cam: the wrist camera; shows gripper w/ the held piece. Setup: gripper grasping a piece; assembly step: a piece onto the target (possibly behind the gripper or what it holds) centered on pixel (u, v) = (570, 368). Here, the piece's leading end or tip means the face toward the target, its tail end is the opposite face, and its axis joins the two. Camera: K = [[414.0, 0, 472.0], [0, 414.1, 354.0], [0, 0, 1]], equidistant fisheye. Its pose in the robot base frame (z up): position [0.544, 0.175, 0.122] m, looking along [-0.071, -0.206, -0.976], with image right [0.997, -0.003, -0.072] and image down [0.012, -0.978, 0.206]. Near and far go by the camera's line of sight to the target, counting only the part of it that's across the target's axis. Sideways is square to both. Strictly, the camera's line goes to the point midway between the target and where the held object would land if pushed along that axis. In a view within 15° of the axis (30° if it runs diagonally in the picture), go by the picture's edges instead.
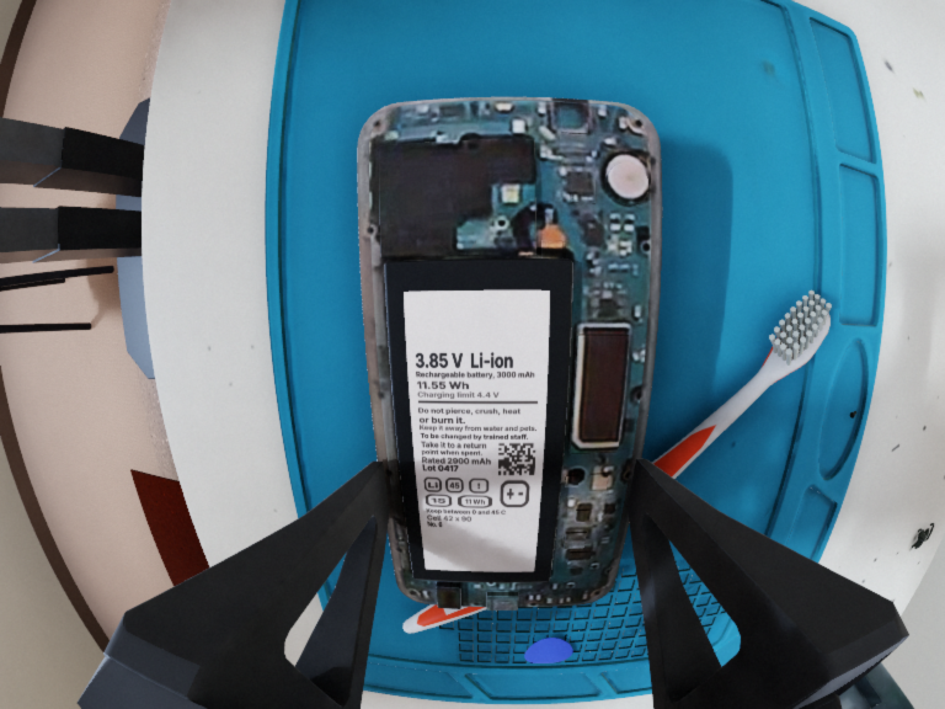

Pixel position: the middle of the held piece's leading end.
[511, 404]
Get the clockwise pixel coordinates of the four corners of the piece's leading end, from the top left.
[359, 109], [655, 109], [608, 598], [400, 598]
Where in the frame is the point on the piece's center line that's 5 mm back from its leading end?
[512, 412]
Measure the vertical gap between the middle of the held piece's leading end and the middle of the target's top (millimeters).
24.6
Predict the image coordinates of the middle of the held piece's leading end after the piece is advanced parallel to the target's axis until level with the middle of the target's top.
[510, 377]
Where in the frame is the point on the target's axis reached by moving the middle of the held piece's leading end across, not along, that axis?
[586, 392]
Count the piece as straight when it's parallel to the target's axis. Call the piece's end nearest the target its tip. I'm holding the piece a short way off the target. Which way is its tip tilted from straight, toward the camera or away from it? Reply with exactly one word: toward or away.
toward
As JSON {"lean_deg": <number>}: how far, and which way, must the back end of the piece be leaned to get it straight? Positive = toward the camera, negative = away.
{"lean_deg": 3}
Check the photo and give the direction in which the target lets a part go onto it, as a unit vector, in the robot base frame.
[0.00, 0.00, -1.00]
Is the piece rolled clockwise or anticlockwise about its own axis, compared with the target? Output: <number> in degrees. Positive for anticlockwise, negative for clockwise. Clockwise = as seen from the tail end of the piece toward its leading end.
1
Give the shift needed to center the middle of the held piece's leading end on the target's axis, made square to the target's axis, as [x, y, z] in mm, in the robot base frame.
[18.2, 3.0, 0.0]
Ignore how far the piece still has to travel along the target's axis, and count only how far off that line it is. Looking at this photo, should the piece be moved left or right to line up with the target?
It should be moved right.
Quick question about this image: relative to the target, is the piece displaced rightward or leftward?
It's displaced leftward.
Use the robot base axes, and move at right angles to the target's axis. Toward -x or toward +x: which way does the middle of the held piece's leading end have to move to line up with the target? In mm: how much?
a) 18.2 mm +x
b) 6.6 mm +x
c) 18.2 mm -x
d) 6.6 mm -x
a
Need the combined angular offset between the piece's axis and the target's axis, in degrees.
3
